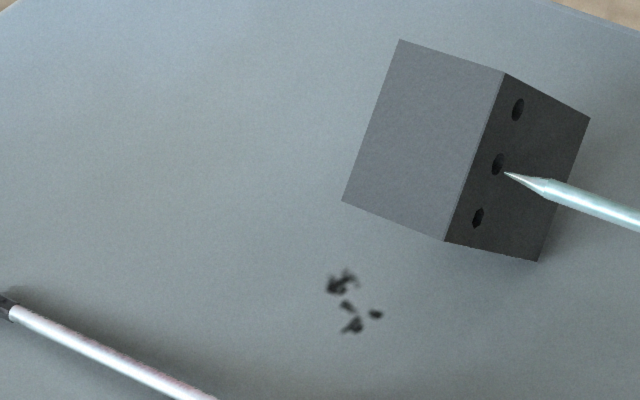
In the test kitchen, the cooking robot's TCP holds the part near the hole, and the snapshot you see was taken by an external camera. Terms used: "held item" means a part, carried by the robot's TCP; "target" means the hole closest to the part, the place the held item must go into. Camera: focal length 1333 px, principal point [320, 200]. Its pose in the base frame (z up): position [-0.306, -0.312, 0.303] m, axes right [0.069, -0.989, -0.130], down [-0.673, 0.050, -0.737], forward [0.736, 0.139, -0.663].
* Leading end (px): [507, 173]
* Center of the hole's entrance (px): [497, 164]
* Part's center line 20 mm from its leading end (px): [572, 197]
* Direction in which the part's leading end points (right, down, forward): [-0.84, -0.33, 0.44]
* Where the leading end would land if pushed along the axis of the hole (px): [496, 169]
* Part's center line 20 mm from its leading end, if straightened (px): [571, 196]
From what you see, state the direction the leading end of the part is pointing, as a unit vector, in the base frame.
[0.49, 0.87, 0.06]
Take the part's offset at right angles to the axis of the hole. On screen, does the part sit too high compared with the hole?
No
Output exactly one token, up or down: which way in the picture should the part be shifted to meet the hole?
up
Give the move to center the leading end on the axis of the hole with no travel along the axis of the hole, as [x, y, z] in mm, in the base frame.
[0.7, -0.5, 1.4]
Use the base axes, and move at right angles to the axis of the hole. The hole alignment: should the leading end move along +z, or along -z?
+z
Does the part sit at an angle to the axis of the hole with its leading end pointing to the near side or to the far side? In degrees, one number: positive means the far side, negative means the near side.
-5
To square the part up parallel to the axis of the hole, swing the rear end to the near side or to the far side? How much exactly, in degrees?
5 degrees to the near side
